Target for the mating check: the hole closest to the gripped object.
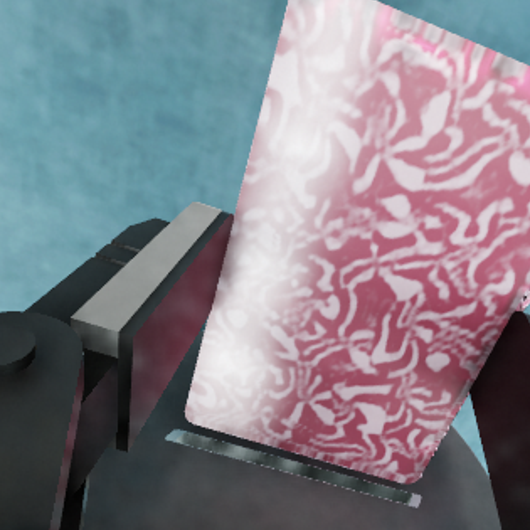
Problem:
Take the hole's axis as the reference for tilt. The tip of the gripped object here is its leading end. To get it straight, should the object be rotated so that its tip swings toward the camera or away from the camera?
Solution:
Away from the camera
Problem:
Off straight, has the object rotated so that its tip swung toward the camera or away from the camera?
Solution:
Toward the camera
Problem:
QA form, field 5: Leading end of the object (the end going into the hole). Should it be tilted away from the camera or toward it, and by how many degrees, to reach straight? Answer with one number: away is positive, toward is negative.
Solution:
5°
